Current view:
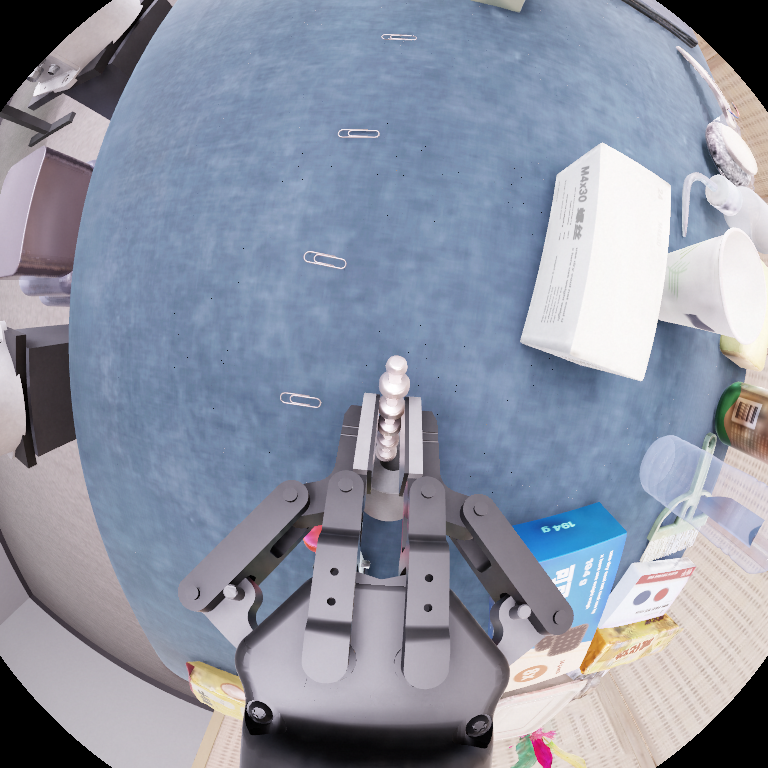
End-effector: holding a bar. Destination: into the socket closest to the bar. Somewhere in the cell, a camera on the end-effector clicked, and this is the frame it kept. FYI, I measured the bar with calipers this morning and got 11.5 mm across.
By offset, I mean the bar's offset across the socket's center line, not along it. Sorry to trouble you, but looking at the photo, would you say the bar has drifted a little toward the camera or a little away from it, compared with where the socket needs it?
away
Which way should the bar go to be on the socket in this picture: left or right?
right
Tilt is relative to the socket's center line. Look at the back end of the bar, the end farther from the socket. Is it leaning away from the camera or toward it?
Toward it
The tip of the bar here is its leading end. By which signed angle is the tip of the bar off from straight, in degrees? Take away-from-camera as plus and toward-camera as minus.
+12°
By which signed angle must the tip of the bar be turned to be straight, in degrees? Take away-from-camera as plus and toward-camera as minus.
-12°
